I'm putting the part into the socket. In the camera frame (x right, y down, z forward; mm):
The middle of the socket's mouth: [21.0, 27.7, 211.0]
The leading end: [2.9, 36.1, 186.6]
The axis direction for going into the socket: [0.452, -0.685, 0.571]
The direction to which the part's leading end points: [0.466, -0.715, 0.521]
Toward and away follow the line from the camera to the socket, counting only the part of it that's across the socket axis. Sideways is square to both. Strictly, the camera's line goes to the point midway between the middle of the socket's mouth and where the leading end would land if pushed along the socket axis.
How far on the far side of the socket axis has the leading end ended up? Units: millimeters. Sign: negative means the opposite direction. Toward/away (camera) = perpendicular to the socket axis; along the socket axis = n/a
-12
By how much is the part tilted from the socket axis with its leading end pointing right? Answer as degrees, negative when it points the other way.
+0.3
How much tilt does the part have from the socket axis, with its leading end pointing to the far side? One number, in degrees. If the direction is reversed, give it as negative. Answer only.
-3.4
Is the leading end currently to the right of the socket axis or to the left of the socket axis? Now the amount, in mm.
Left, 9 mm
